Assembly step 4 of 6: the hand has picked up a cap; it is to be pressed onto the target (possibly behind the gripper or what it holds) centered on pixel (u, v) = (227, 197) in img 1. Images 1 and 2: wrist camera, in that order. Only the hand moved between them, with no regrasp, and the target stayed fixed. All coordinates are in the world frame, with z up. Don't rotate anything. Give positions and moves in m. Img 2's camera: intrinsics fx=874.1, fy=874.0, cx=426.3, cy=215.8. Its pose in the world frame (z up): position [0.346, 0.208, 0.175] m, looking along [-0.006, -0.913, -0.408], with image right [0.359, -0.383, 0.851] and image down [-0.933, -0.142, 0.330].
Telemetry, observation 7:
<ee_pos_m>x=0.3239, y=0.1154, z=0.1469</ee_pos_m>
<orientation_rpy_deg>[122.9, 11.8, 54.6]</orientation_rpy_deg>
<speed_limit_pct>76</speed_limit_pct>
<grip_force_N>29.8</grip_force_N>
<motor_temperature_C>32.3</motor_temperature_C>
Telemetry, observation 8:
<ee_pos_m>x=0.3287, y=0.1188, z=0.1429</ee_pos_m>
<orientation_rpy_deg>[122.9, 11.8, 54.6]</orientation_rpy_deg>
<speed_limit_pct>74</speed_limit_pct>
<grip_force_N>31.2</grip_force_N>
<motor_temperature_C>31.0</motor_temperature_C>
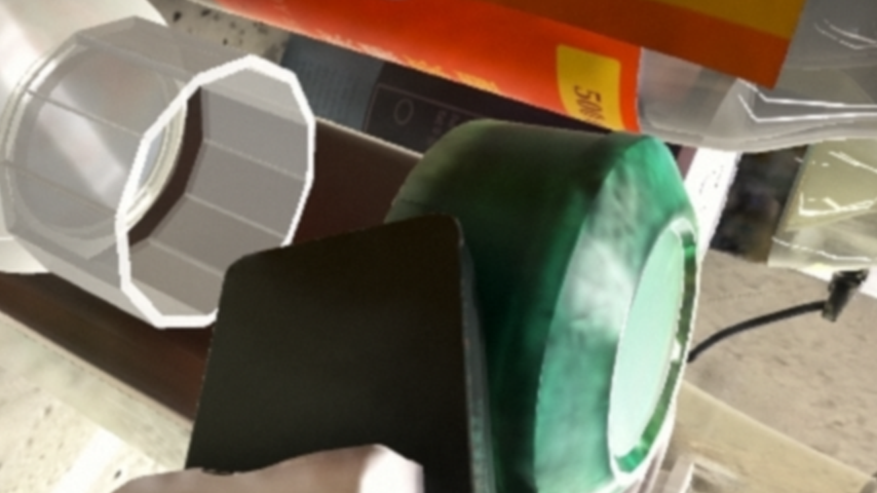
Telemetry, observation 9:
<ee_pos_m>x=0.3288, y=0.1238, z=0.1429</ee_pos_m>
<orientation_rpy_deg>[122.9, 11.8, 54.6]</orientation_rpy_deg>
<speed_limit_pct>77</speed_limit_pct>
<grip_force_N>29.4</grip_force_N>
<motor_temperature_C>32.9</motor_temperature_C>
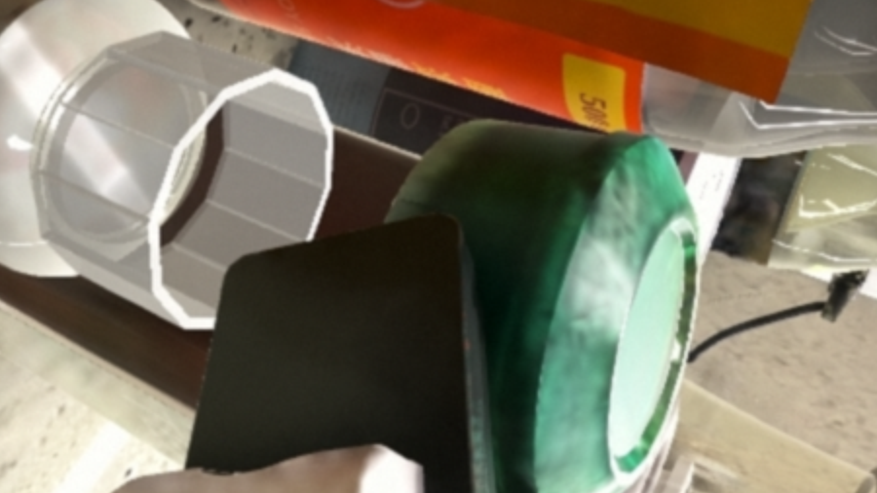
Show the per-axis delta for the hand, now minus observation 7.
x=0.0049, y=0.0084, z=-0.0040
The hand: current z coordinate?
0.1429 m
